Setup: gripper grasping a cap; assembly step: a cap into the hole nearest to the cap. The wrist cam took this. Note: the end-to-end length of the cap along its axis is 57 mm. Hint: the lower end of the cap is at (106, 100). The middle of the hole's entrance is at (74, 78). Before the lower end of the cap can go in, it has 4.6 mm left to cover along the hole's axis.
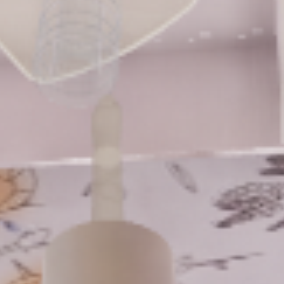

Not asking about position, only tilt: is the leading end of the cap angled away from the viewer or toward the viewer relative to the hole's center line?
toward

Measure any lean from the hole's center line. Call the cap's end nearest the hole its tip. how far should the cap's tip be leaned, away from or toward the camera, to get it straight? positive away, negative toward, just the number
+3°

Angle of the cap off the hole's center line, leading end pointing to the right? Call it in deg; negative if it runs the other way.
-4

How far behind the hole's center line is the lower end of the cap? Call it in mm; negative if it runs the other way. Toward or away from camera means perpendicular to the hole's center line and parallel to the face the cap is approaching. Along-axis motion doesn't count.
-0.6
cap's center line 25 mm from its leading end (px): (108, 249)
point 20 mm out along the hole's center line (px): (63, 183)
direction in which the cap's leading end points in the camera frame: [0.00, -0.80, 0.60]
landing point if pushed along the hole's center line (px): (108, 77)
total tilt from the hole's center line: 5 deg
